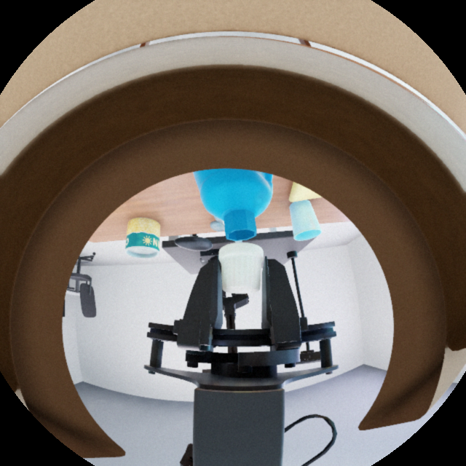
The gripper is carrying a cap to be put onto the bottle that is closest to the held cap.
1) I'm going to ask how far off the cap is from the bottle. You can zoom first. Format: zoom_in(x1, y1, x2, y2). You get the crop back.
zoom_in(180, 200, 280, 300)
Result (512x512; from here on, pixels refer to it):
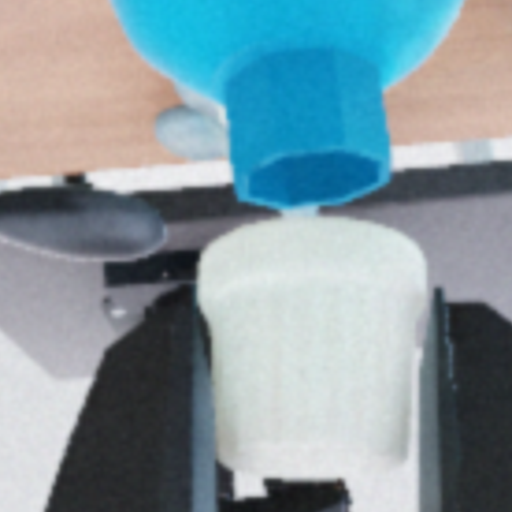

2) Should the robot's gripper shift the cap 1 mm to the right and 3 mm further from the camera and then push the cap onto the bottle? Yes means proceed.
No. Swing the cap's tail end 6° to the right and 6° further from the camera, pivoting on its leading end. Then make that move, and guide it straight on.

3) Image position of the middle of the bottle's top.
(313, 179)

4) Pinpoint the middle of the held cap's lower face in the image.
(312, 260)

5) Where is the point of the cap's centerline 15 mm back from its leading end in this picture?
(312, 387)

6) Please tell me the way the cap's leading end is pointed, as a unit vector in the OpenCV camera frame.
[0.01, -0.89, 0.46]

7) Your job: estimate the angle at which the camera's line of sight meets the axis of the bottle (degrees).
69

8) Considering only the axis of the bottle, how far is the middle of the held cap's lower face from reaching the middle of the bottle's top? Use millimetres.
11 mm

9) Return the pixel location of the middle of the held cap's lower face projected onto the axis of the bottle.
(323, 265)

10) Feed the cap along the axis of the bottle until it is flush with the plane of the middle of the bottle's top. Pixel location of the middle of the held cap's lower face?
(301, 172)

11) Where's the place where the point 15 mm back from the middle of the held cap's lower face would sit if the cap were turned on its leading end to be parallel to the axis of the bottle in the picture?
(327, 389)

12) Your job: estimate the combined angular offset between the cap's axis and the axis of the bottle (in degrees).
8
